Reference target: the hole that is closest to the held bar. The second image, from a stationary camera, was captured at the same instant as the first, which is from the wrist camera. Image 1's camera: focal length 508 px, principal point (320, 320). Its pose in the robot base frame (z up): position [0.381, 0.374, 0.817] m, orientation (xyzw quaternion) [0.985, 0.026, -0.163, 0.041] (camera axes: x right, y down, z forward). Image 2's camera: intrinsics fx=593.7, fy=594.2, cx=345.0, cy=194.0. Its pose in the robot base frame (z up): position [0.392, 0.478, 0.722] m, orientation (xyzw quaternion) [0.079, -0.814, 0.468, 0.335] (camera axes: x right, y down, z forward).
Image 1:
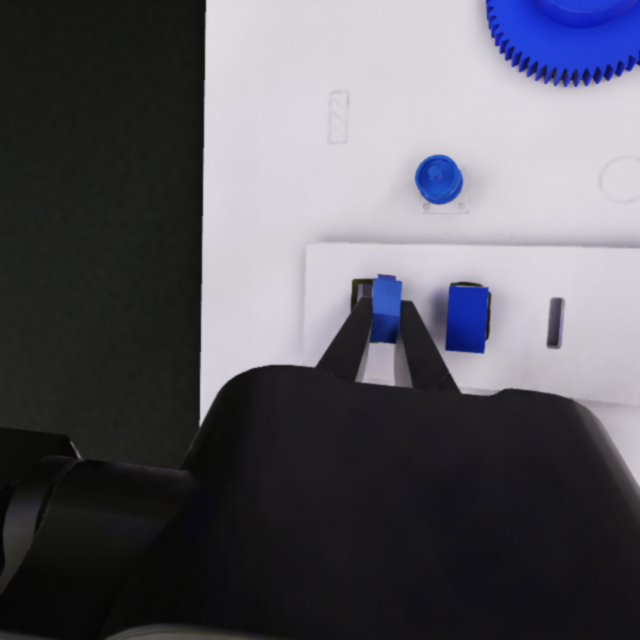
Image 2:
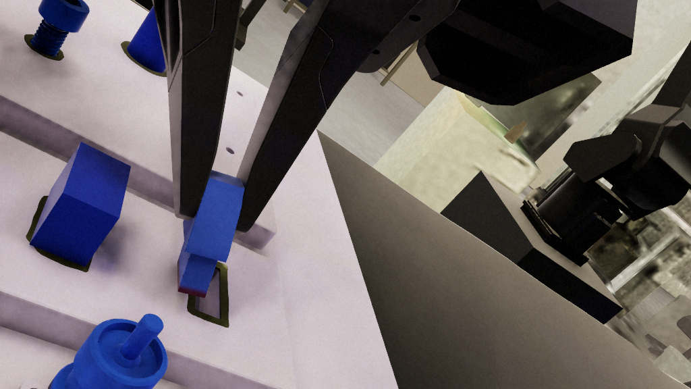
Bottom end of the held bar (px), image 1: (384, 298)
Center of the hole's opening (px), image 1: (365, 310)
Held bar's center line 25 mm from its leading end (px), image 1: (384, 326)
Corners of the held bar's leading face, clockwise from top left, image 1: (377, 273), (395, 275), (390, 322), (373, 320)
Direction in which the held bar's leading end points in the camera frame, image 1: [0.11, -0.39, 0.91]
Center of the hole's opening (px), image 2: (208, 287)
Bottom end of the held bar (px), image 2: (190, 279)
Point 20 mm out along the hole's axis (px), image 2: (252, 234)
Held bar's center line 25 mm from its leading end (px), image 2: (224, 183)
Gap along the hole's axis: 3.9 mm
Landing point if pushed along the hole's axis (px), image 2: (181, 290)
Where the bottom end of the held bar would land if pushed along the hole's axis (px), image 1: (386, 298)
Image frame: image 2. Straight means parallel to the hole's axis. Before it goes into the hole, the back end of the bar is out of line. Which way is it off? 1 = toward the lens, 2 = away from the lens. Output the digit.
2
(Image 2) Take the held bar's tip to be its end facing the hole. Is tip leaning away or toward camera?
toward
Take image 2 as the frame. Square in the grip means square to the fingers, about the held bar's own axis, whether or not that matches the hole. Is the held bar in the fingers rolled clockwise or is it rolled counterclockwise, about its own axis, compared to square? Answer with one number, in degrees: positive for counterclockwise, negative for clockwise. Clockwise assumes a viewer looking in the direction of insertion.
0.3
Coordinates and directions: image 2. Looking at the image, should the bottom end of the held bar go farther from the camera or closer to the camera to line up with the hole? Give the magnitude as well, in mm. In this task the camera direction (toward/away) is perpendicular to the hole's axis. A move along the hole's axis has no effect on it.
Farther, 7.5 mm
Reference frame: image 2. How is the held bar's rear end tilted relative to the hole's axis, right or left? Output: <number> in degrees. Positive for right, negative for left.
-18.6
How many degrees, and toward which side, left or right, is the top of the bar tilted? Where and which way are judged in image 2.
18.6 degrees, left
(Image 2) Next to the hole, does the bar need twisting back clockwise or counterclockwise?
counterclockwise
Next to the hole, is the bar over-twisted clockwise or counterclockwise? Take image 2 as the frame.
clockwise
